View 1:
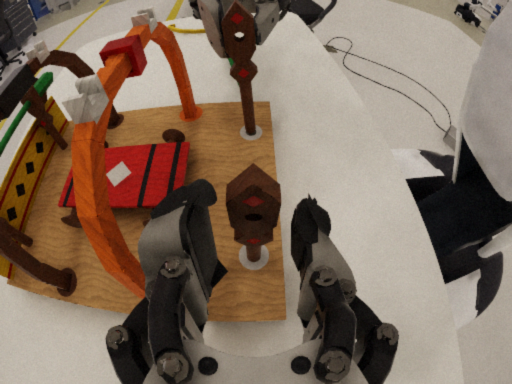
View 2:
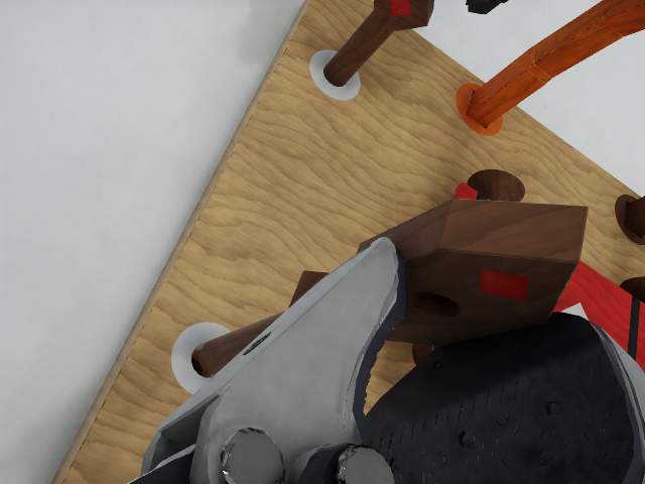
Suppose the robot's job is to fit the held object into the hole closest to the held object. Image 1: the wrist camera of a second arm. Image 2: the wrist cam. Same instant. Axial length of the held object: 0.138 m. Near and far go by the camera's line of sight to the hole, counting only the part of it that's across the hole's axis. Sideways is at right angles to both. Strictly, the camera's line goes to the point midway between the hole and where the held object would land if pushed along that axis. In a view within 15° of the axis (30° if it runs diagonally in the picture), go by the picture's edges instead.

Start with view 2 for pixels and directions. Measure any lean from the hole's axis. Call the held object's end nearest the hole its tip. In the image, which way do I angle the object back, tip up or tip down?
Tip down

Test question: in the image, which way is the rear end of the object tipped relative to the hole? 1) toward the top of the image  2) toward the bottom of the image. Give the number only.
2
